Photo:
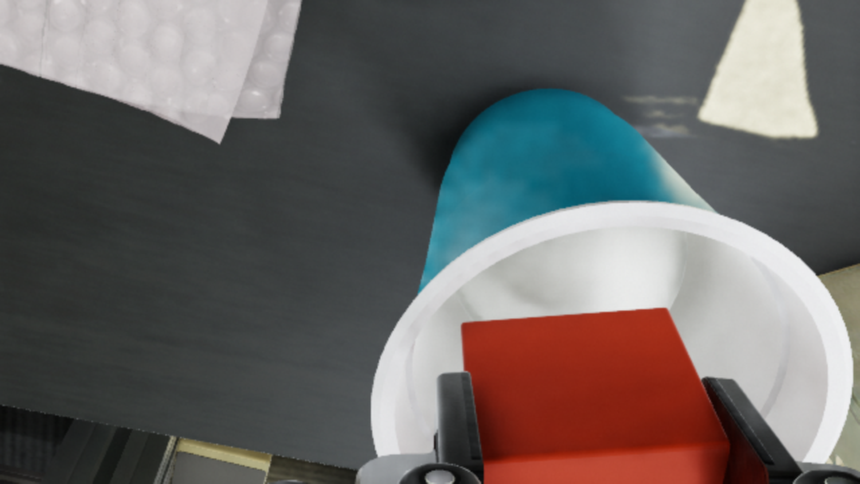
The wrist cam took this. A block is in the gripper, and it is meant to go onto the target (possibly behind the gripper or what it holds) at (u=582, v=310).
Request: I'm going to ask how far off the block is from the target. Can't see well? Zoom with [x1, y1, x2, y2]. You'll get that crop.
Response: [360, 134, 710, 484]
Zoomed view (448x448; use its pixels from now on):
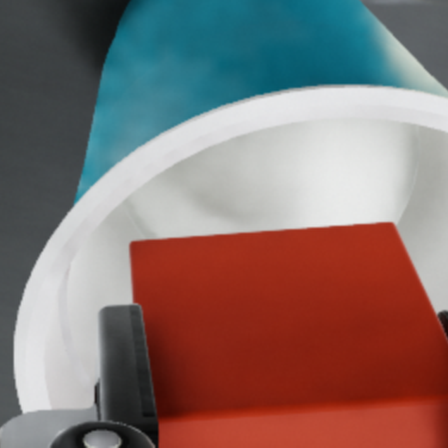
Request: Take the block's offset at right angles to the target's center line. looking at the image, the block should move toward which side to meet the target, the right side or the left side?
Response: the right side
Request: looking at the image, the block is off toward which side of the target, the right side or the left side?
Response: the left side
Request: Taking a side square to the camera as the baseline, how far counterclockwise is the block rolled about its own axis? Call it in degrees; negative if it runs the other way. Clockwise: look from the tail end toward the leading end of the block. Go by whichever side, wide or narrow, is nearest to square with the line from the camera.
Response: -9
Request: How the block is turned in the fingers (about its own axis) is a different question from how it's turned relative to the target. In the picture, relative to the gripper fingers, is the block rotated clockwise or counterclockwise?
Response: It's rotated counterclockwise.
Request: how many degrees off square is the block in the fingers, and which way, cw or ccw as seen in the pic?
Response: 6° ccw
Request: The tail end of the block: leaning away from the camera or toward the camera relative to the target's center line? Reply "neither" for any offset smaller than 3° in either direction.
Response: neither
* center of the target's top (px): (284, 226)
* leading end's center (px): (262, 335)
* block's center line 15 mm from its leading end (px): (275, 392)
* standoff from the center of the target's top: 31.6 mm
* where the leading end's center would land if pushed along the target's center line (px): (240, 234)
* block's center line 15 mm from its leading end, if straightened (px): (275, 394)
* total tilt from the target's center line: 1°
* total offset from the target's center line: 8.9 mm
